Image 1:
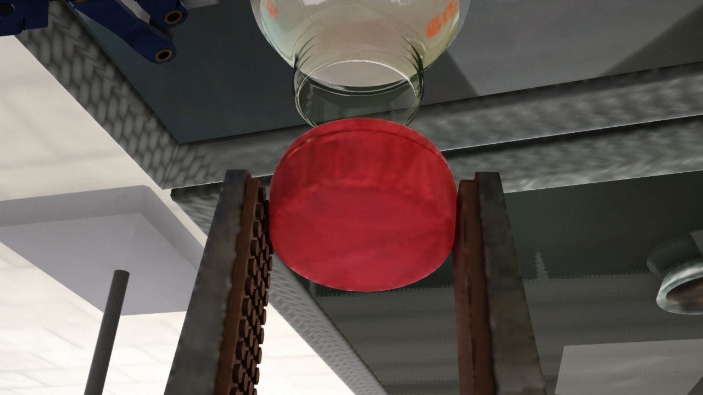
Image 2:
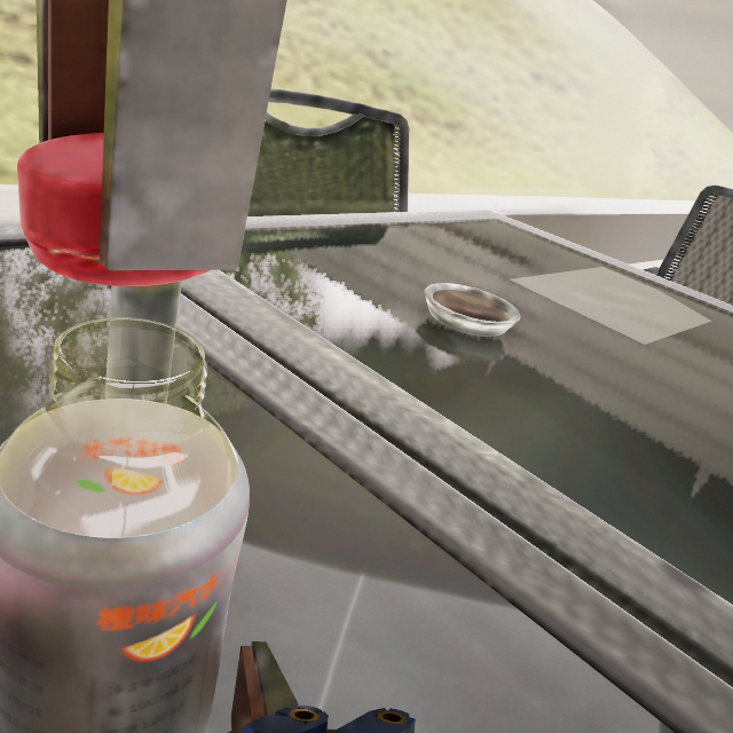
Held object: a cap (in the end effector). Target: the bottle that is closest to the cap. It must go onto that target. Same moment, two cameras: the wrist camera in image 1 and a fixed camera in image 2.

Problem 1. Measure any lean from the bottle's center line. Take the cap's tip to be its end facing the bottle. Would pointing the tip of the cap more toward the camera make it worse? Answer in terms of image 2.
No
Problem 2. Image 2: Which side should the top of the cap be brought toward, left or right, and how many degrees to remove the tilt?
Right, 8°
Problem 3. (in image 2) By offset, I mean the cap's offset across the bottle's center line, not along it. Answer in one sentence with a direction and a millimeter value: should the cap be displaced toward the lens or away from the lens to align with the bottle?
It should be displaced 1.6 mm toward the lens.
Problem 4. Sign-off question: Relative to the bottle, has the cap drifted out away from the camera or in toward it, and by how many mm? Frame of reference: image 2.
Out away from the camera, 1.6 mm
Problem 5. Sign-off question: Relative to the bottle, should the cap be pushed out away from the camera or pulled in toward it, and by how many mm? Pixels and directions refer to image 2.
In toward the camera, 1.6 mm
